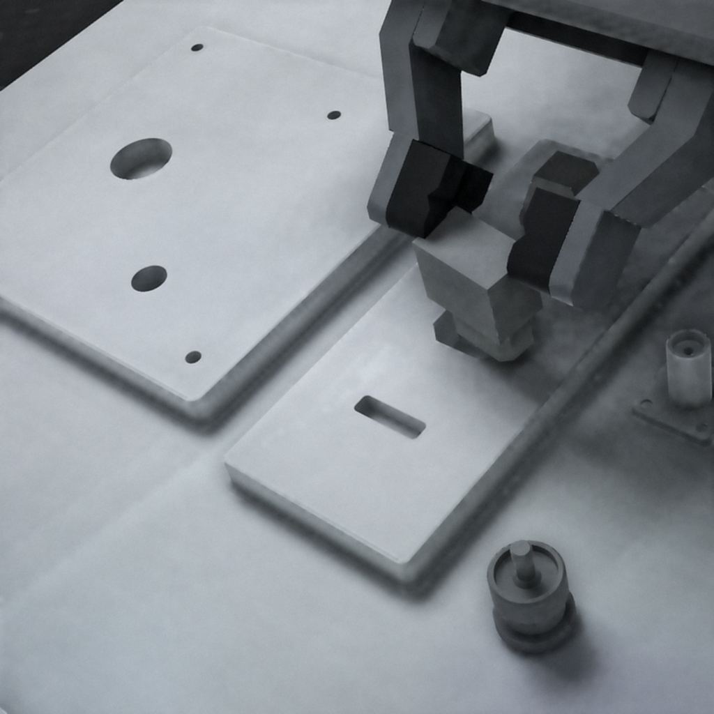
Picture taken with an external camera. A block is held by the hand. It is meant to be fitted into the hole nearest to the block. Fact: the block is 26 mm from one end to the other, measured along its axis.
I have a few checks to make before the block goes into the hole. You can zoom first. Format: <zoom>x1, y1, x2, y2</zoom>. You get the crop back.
<zoom>350, 140, 640, 430</zoom>
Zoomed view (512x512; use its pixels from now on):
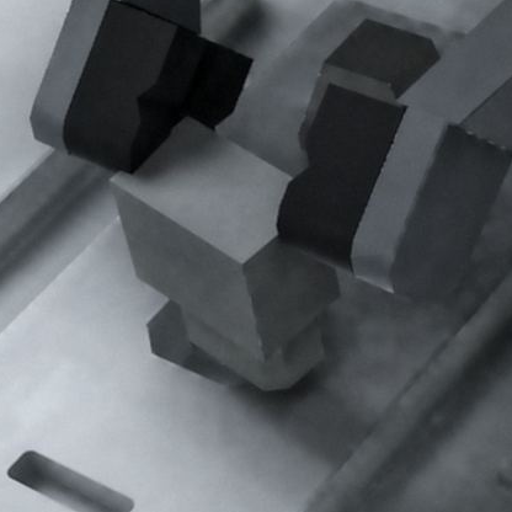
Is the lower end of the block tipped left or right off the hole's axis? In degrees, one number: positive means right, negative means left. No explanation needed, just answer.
+1
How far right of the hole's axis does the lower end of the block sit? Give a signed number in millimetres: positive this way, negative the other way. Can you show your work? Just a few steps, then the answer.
Lower end at (250,344), hole at (214,342)
Gap along the axis ≈ 4.4 mm
Pushed straight in, it lands at (255,369)
Its miss has a component of 34.8 px right
Scale that way ≈ 8.44 px/mm
Offset = 34.8 / 8.44 = 4.1 mm
Answer: +4.1
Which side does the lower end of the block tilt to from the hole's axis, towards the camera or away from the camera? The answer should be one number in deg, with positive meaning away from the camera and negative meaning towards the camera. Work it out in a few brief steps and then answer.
If it were straight, the block would be seen about 45° from end-on
It's seen about 41° from end-on
Its back end leans 45 - 41 = 4° towards the camera, so its lower end points away from the camera
Answer: +4
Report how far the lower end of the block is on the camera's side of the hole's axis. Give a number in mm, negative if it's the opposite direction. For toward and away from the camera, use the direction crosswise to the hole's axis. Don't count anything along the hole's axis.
+5.9
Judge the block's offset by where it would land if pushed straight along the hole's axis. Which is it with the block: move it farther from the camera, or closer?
Move it farther from the camera, 5.9 mm.
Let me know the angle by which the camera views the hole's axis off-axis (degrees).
45°
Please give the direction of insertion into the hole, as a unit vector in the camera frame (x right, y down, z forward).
[0.21, 0.68, 0.70]
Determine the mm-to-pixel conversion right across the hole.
8.4
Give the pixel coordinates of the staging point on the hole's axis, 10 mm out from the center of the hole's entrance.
(201,283)
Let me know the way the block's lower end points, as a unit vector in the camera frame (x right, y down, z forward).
[0.23, 0.63, 0.74]
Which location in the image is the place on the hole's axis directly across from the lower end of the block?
(208,316)
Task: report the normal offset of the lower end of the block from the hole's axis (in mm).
7.2 mm
